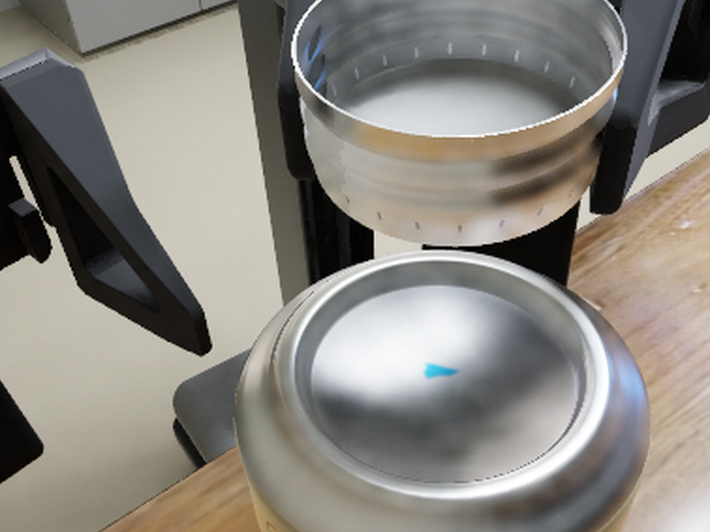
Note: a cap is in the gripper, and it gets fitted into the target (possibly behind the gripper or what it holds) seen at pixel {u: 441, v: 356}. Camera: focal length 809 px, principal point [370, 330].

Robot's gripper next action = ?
Swing the cap's back end 4° further from the camera, pivoting on its bottom. Move the cap 8.4 mm nearer to the camera. Then push it straight in.

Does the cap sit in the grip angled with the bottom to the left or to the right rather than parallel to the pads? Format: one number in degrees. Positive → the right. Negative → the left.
0
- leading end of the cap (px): [453, 152]
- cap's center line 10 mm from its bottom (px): [455, 86]
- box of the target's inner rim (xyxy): [297, 260, 588, 480]
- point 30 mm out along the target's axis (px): [449, 199]
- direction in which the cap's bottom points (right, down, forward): [0.06, 0.63, 0.77]
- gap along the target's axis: 31.4 mm
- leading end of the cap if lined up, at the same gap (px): [449, 190]
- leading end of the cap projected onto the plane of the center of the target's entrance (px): [445, 318]
